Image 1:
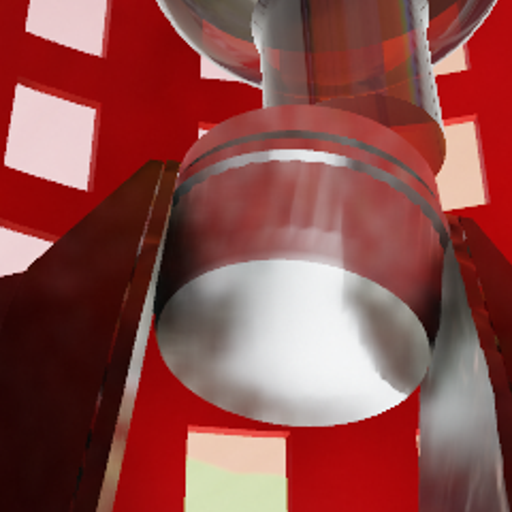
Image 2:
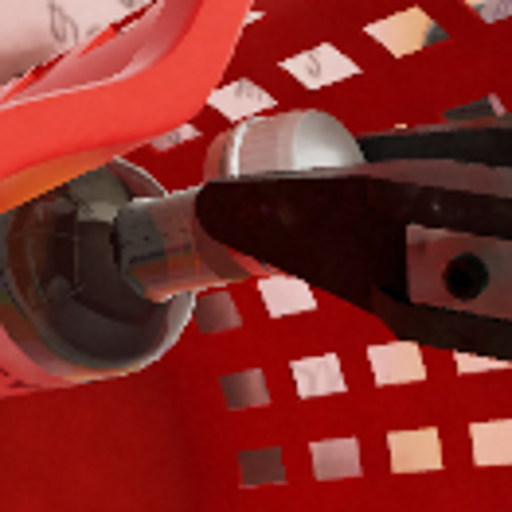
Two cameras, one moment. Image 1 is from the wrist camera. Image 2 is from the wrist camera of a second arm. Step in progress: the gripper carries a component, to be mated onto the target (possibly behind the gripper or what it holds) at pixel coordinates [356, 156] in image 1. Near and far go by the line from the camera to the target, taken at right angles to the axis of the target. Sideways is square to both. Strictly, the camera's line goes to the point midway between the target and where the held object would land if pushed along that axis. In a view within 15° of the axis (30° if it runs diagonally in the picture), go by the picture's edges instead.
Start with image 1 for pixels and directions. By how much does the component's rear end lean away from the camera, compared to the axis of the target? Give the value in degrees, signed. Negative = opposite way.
-2
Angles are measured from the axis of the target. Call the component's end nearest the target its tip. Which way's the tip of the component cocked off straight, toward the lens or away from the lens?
Away
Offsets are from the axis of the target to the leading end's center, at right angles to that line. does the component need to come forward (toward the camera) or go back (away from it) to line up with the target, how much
forward, 1.5 mm
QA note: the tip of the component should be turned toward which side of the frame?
Left
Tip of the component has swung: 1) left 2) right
2
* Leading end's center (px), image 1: (307, 196)
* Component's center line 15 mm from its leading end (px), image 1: (292, 347)
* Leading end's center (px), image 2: (248, 204)
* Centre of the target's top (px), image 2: (227, 231)
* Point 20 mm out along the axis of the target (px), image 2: (334, 208)
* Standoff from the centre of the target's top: 2.4 mm
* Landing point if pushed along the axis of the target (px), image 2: (236, 207)
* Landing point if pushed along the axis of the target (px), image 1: (305, 174)
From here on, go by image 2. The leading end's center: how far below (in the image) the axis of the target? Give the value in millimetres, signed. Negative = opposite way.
-3.0
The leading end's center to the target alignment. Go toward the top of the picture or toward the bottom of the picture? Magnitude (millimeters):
Down, 3.0 mm
